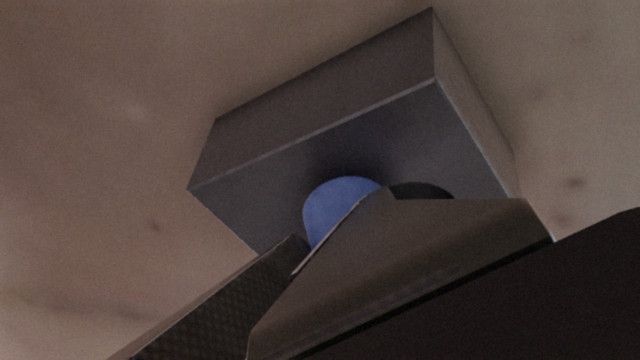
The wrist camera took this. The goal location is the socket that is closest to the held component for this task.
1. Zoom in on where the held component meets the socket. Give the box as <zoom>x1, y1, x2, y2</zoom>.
<zoom>100, 10, 440, 350</zoom>
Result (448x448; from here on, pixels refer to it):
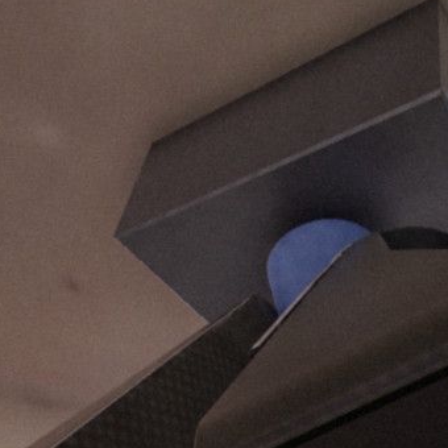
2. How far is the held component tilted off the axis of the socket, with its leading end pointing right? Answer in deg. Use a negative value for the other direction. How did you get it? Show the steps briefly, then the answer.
Leading end at [324, 264]
10 mm back along its center line: [333, 305]
If it were straight, that would be at [319, 310]
The difference has a component of 14.2 px right
At about 6.28 px/mm, that's 14.2 / 6.28 = 2.3 mm
Its tail end leans asin(2.3 / 10) = 13° that way, so its leading end points left
So: -13
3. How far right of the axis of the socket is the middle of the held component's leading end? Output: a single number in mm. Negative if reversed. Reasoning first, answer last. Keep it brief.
Leading end at [324, 264], socket at [414, 269]
Gap along the axis ≈ 4.7 mm
Pushed straight in, it lands at [327, 244]
Its miss has a component of 88.3 px left
Scale that way ≈ 5.74 px/mm
Offset = 88.3 / 5.74 = 15.4 mm
So: -15.4
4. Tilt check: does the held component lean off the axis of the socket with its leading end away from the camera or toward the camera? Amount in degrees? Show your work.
If it were straight, the held component would be seen about 48° from end-on
It's seen about 41° from end-on
Its tail end leans 48 - 41 = 7° toward the camera, so its leading end points away from the camera
So: 7° away
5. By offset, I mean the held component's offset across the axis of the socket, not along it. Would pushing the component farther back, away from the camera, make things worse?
No
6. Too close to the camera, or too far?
Too close.
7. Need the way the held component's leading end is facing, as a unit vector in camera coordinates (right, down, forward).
[-0.10, -0.60, 0.79]
